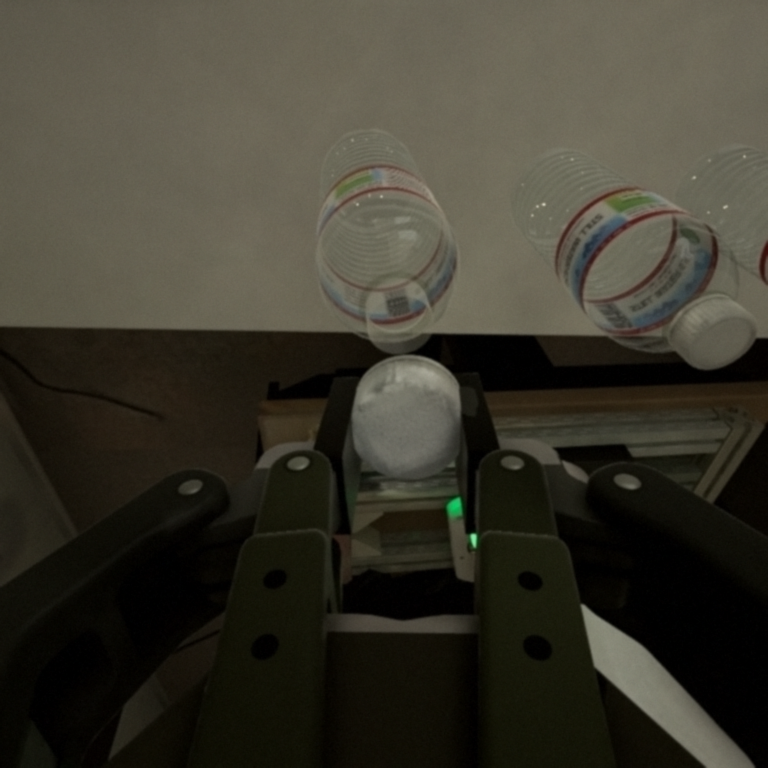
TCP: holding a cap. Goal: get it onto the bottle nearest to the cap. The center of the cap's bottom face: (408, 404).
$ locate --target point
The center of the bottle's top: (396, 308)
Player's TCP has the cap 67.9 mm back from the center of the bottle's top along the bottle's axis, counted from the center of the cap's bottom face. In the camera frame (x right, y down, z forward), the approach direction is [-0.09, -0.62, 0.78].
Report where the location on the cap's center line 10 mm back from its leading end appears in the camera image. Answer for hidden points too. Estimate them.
(407, 424)

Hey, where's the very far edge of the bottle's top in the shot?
(403, 339)

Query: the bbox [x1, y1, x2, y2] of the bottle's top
[358, 272, 434, 340]

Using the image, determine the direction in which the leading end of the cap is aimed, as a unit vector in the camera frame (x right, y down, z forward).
[0.07, -0.44, 0.89]

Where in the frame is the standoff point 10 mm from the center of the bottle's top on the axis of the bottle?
(399, 321)

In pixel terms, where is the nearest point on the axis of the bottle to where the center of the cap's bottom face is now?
(423, 429)

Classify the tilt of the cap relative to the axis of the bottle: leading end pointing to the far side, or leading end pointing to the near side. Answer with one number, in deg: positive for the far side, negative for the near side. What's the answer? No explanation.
14

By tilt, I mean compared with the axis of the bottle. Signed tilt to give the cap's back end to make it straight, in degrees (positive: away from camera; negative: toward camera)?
+14°

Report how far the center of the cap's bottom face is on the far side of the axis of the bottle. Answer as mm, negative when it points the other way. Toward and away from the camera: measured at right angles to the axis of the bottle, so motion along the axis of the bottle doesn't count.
-10.2

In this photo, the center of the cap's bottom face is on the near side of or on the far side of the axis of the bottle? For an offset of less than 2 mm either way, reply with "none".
Near side

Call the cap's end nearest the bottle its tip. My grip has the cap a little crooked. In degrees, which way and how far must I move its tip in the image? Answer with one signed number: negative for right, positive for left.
7°

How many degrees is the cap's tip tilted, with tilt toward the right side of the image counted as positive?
7°
